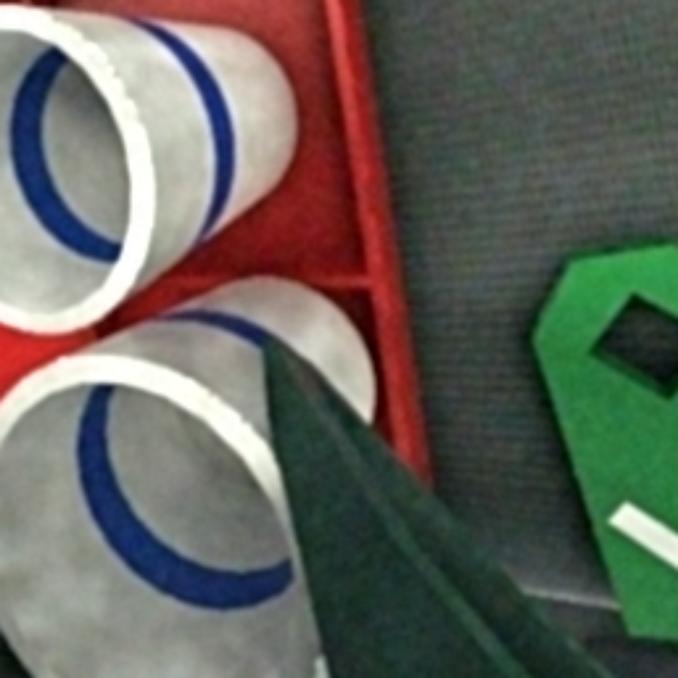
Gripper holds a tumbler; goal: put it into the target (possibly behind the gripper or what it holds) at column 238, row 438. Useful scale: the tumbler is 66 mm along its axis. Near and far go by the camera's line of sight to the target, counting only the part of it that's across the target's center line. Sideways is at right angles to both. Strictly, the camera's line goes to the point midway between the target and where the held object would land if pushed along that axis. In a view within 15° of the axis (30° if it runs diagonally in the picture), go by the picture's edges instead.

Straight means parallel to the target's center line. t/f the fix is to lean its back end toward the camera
false

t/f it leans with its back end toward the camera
true

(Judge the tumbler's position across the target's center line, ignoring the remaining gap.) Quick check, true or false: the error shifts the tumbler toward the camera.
True
